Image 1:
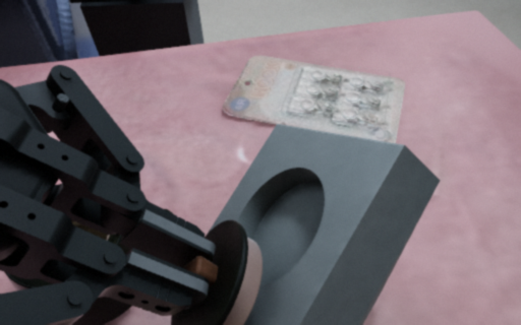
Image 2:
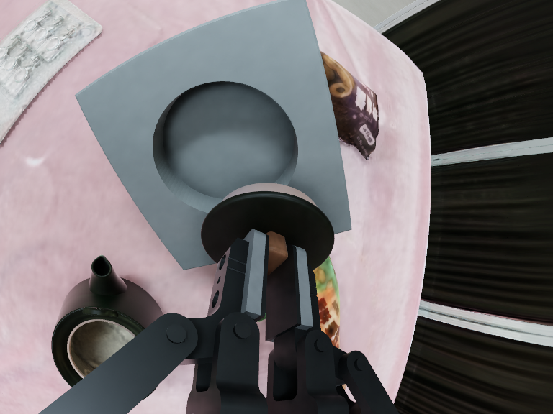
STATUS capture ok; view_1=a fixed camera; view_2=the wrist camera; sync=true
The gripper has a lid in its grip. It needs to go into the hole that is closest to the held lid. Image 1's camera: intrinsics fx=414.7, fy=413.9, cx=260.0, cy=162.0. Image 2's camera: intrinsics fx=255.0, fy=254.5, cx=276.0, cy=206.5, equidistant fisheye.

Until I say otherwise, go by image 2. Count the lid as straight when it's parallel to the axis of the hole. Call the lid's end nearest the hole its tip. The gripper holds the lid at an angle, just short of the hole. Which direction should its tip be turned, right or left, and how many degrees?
Left, 4 degrees
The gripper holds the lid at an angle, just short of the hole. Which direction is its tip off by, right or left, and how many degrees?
Right, 4 degrees
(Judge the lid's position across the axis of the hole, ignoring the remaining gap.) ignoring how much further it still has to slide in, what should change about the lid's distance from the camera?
make it closer
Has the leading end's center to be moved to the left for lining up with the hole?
Yes
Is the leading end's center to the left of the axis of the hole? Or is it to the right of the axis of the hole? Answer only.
Right
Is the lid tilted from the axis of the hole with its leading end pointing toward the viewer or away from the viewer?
Toward
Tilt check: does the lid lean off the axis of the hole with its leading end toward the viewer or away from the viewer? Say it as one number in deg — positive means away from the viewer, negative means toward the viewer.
-7
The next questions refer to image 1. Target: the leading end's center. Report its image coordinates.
(230, 290)
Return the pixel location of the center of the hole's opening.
(273, 223)
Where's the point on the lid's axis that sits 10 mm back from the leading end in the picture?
(212, 283)
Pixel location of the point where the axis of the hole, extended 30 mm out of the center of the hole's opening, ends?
(229, 194)
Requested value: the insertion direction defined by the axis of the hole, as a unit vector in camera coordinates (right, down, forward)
[0.71, 0.52, 0.48]
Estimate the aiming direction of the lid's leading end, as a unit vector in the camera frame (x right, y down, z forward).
[0.80, 0.46, 0.39]
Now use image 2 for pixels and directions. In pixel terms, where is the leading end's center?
(268, 224)
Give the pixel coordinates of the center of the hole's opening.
(223, 156)
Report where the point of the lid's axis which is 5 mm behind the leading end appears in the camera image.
(267, 232)
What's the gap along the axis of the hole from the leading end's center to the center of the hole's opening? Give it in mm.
7.0 mm
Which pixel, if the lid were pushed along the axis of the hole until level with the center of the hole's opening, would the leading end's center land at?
(267, 215)
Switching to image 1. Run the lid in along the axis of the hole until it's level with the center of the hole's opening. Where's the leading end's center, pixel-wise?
(241, 296)
